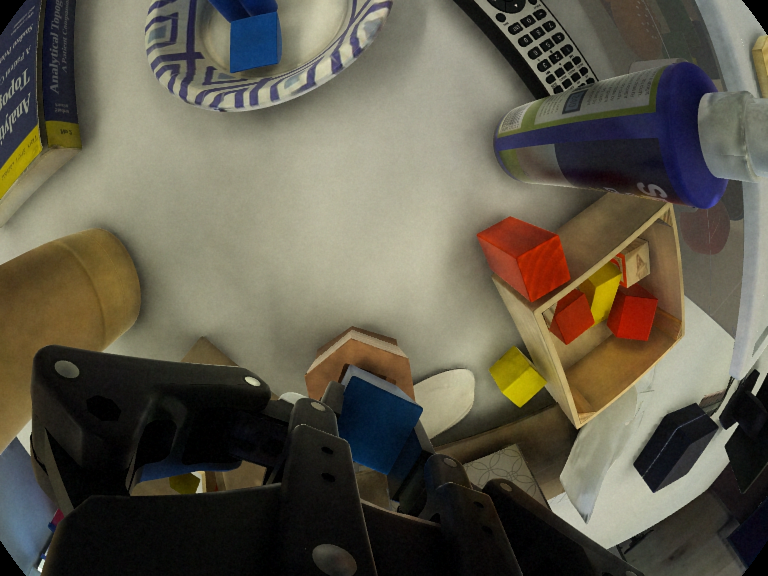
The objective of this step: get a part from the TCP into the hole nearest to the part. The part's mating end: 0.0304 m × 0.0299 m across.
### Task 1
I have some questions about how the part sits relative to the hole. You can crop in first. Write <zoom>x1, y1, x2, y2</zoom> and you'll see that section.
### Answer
<zoom>250, 300, 440, 490</zoom>
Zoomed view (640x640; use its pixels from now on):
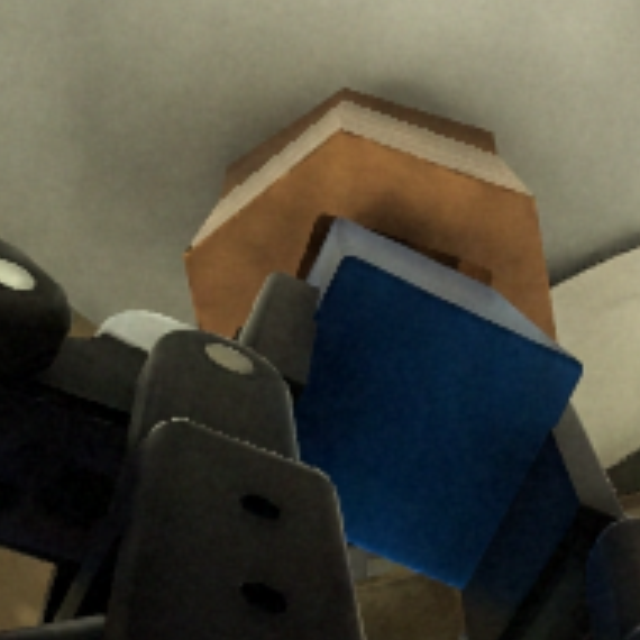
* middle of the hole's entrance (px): (376, 326)
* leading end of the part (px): (378, 333)
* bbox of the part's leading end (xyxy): [256, 212, 500, 449]
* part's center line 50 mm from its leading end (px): (402, 404)
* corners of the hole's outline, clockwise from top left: (320, 209), (496, 270), (431, 434), (258, 377)
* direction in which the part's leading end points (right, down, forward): [-0.12, 0.18, 0.98]
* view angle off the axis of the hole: 18 degrees
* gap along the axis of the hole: 2.6 mm
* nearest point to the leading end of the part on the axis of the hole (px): (376, 331)
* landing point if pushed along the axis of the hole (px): (378, 328)
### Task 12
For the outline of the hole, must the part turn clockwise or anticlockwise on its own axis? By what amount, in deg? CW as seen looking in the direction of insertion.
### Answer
anticlockwise, 7 degrees
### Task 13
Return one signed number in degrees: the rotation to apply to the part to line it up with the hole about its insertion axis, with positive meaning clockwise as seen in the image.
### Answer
-7
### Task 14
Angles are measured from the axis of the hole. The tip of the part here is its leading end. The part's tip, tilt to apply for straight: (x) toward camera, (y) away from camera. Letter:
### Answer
x
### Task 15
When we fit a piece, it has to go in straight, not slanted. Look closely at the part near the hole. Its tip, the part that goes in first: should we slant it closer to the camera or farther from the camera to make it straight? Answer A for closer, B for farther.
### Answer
A
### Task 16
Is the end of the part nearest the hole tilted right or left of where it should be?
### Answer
left
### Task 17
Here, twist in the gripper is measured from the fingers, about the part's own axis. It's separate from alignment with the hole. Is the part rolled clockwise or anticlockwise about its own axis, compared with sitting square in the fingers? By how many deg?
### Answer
0 degrees
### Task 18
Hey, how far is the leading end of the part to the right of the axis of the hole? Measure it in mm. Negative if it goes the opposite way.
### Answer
0.3
